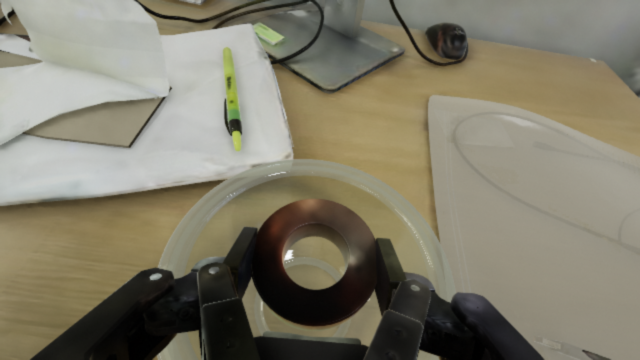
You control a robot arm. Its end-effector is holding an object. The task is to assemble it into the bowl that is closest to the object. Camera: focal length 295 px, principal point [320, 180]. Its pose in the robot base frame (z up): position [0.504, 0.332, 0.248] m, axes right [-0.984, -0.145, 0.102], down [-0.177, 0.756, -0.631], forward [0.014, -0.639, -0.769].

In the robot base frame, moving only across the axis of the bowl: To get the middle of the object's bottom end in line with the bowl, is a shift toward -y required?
yes
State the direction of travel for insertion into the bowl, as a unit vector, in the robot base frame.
[0.00, 0.00, -1.00]
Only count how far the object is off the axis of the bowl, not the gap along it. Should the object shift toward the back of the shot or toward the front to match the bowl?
Toward the back
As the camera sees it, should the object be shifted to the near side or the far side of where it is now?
the far side
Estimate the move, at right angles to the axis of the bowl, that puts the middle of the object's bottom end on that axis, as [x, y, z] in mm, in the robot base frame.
[1.4, -6.3, 0.0]
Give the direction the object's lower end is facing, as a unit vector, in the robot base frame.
[-0.03, -0.11, -0.99]
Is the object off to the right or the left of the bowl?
It's off to the right.
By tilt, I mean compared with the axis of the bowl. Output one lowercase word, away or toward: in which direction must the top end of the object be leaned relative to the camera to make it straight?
away
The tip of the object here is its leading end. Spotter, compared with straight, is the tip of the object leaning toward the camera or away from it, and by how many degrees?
Away from the camera, 6°
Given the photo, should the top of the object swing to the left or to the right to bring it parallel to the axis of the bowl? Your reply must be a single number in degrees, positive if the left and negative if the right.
-1
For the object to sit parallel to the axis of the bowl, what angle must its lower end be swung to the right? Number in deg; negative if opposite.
-1
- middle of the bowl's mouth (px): [311, 264]
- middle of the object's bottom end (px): [314, 265]
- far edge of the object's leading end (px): [324, 214]
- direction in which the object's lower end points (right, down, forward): [-0.06, 0.55, 0.83]
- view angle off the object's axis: 17°
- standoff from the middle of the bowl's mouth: 13 mm
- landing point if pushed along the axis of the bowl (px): [312, 274]
